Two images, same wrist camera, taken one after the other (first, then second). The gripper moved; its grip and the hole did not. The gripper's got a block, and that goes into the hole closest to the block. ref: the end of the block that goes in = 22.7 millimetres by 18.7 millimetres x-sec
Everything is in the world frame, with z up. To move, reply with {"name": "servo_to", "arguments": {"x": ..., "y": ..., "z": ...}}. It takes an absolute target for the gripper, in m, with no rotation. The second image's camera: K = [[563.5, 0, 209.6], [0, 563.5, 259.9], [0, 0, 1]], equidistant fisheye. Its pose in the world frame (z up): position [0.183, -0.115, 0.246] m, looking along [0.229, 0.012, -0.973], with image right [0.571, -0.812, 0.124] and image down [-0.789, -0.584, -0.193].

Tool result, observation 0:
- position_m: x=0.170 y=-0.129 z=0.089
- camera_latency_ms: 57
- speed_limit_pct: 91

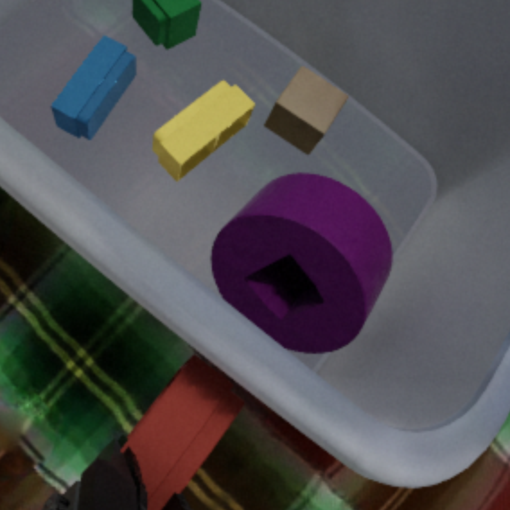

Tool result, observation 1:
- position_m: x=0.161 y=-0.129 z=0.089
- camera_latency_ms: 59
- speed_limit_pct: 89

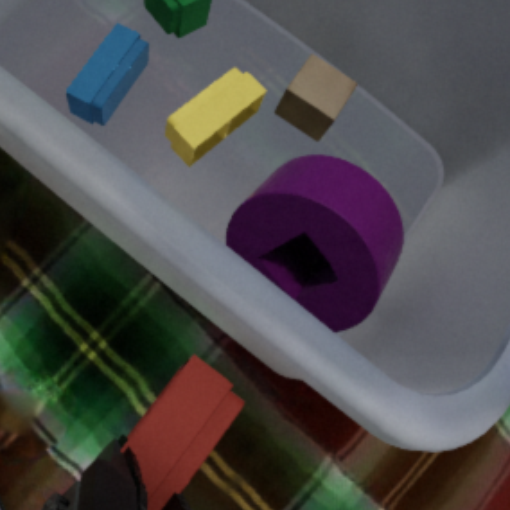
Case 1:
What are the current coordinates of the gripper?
x=0.161 y=-0.129 z=0.089
